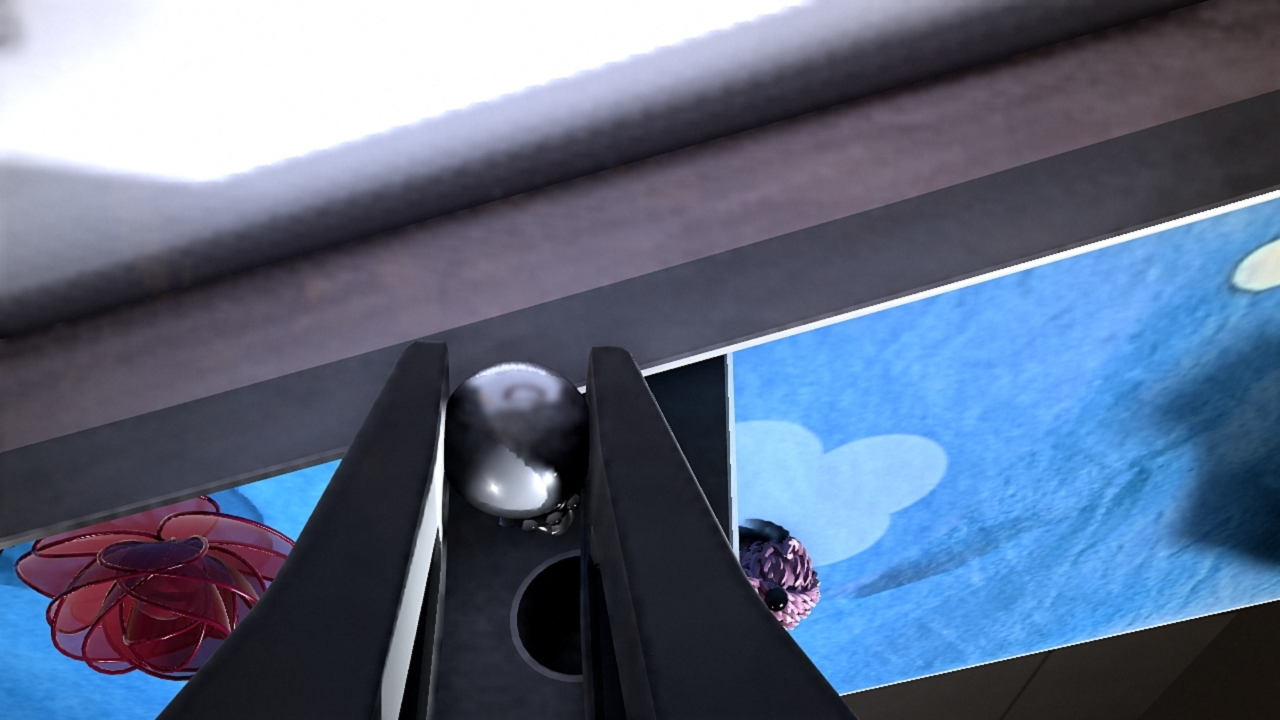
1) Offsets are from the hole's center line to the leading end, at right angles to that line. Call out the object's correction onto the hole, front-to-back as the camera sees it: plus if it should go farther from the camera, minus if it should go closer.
+2.7 mm
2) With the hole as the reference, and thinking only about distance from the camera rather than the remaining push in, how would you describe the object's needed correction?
Further from the camera
